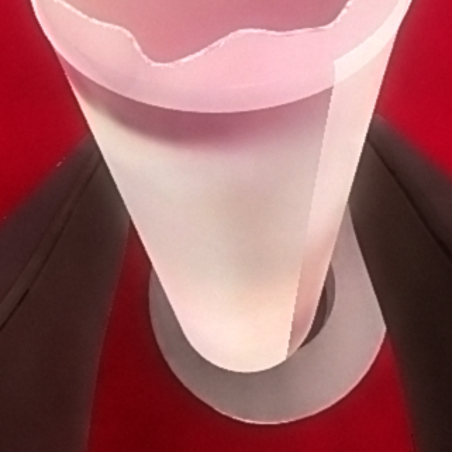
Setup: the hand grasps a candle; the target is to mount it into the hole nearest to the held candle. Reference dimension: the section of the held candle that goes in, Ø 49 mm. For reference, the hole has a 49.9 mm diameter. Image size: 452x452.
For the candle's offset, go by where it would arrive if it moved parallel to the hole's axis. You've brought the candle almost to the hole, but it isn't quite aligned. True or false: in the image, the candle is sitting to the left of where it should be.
True
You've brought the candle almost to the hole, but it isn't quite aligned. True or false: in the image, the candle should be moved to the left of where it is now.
False
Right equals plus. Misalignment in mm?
-9 mm
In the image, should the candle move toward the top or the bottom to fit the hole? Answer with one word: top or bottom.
top
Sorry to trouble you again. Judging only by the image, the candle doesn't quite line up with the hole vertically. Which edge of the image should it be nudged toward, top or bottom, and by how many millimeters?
Top, 7 mm
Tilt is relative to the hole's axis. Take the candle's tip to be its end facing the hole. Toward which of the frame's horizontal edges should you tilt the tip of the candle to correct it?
Toward the top edge
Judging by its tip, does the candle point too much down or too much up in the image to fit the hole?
down
